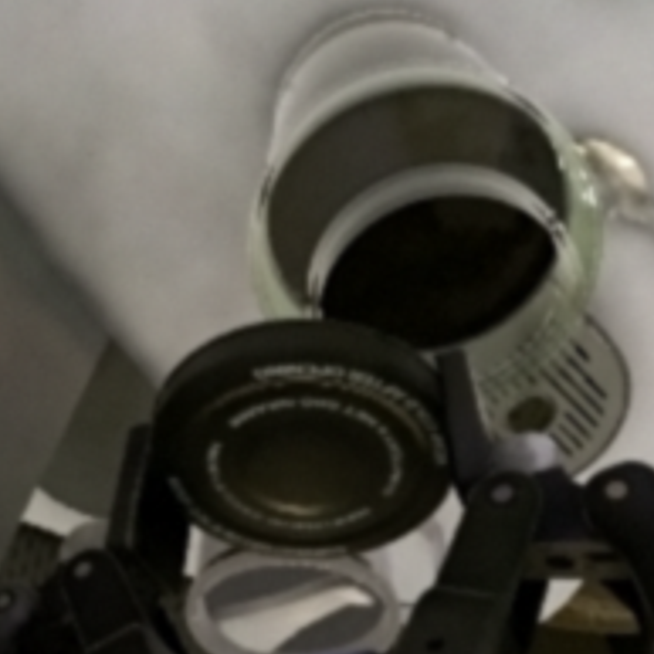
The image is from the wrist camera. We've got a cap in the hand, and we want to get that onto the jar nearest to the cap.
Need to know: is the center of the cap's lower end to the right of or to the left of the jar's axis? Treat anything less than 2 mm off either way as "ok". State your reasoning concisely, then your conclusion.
Leading end at (305, 439), jar at (450, 319)
Gap along the axis ≈ 5.1 mm
Pushed straight on, it lands at (306, 426)
Its miss has a component of 155.1 px to the left
Scale that way ≈ 4.62 px/mm
Offset = 155.1 / 4.62 = 33.6 mm
=> left

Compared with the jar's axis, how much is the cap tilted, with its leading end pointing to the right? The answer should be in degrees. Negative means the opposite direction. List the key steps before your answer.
Leading end at (305, 439)
10 mm back along its center line: (304, 472)
If it were straight, that would be at (304, 468)
The difference has a component of 0.4 px to the left
At about 4.77 px/mm, that's 0.4 / 4.77 = 0.1 mm
Its rear end leans asin(0.1 / 10) = 1° that way, so its leading end points to the right
=> 1

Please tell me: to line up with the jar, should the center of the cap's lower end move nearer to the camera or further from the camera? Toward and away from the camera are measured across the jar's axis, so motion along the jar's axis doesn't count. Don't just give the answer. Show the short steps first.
Leading end at (305, 439), jar at (450, 319)
Gap along the axis ≈ 5.1 mm
Pushed straight on, it lands at (306, 426)
Its miss has a component of 90.5 px further from the camera
Scale that way ≈ 3.79 px/mm
Offset = 90.5 / 3.79 = 23.9 mm
=> nearer

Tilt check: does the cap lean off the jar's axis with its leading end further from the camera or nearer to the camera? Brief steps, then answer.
Leading end at (305, 439)
10 mm back along its center line: (304, 472)
If it were straight, that would be at (304, 468)
The difference has a component of 3.8 px further from the camera
At about 3.57 px/mm, that's 3.8 / 3.57 = 1.1 mm
Its rear end leans asin(1.1 / 10) = 6° that way, so its leading end points nearer to the camera
=> nearer
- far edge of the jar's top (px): (455, 431)
